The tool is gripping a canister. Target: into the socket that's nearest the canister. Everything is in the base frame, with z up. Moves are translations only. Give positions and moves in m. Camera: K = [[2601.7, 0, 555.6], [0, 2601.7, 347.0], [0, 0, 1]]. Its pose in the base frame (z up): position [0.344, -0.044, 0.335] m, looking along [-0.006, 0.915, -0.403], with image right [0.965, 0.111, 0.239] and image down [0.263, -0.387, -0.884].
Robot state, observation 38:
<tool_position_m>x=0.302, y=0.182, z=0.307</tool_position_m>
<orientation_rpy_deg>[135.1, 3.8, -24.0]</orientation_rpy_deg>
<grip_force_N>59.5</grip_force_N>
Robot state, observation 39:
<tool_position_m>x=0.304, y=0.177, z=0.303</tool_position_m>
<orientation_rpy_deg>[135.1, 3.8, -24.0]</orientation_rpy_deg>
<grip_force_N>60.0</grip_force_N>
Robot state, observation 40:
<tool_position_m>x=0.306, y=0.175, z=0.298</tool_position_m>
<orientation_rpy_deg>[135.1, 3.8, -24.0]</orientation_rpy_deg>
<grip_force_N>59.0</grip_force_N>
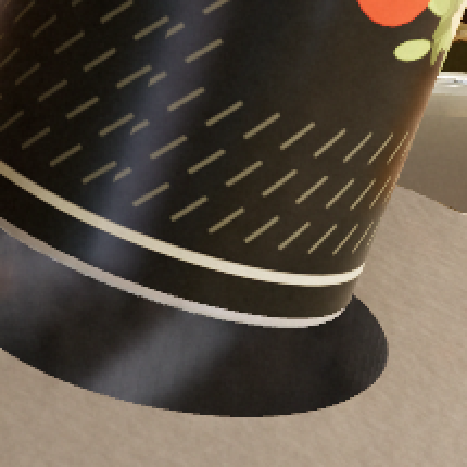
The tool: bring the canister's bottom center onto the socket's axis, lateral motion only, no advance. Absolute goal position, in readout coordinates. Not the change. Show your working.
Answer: Now at x=0.306, y=0.175, z=0.298
Move by x=0.004, y=-0.001, z=0.000
x: 0.306 + 0.004 = 0.310
y: 0.175 - 0.001 = 0.174
z: 0.298 + 0.000 = 0.298
Final answer: x=0.310, y=0.174, z=0.298
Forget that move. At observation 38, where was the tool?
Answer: x=0.302, y=0.182, z=0.307
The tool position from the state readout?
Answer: x=0.306, y=0.175, z=0.298
